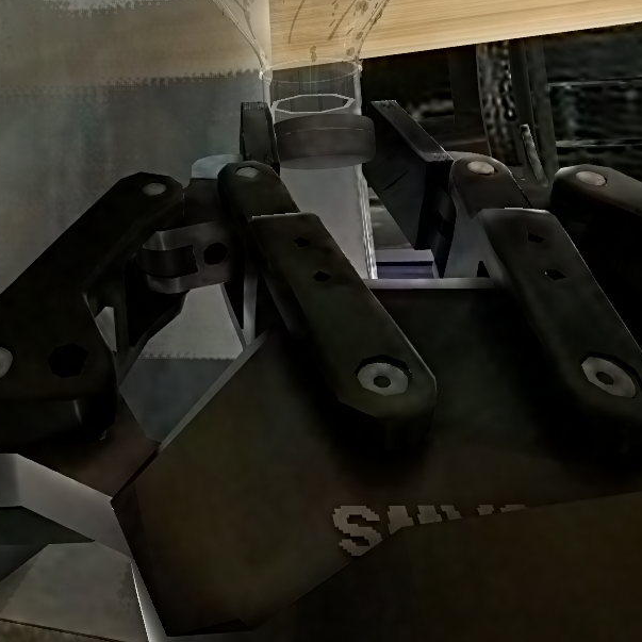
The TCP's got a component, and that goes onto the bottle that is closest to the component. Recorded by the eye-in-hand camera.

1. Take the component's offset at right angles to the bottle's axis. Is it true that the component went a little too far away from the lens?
Yes

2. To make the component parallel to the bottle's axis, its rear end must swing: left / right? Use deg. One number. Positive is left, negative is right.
1

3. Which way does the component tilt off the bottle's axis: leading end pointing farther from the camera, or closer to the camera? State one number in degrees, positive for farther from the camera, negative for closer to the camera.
1

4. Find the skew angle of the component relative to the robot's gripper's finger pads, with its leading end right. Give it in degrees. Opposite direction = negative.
-1

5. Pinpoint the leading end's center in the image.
(320, 125)

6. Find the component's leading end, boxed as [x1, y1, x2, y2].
[268, 113, 373, 136]

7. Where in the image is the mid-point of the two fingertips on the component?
(315, 133)

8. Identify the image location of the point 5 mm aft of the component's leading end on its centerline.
(321, 144)

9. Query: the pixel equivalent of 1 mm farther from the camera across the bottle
0.9

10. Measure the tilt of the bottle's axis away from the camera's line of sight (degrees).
77°

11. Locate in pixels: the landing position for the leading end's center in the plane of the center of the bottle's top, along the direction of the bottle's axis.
(318, 109)
